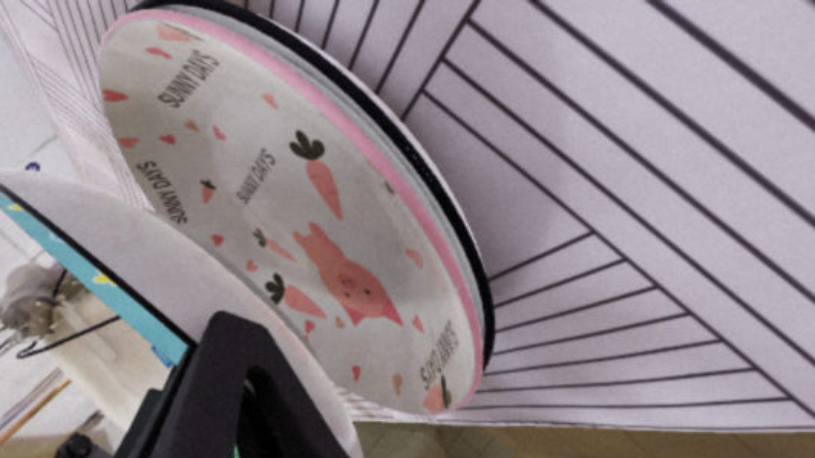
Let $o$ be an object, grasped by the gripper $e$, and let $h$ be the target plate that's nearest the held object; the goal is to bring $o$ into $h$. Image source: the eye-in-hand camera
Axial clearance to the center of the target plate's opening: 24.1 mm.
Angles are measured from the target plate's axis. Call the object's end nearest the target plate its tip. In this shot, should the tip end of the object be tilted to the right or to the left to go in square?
It should be tilted to the right.
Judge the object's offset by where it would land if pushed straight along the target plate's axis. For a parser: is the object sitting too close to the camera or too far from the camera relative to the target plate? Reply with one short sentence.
It is too far from the camera.
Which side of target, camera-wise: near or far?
Far.
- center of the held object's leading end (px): (223, 304)
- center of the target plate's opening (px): (261, 263)
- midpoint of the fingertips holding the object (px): (230, 328)
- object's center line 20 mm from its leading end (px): (194, 337)
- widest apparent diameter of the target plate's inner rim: 493 px
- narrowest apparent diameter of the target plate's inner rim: 193 px
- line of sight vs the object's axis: 77.9 deg
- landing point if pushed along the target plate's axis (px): (258, 269)
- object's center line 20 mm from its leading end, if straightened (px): (192, 335)
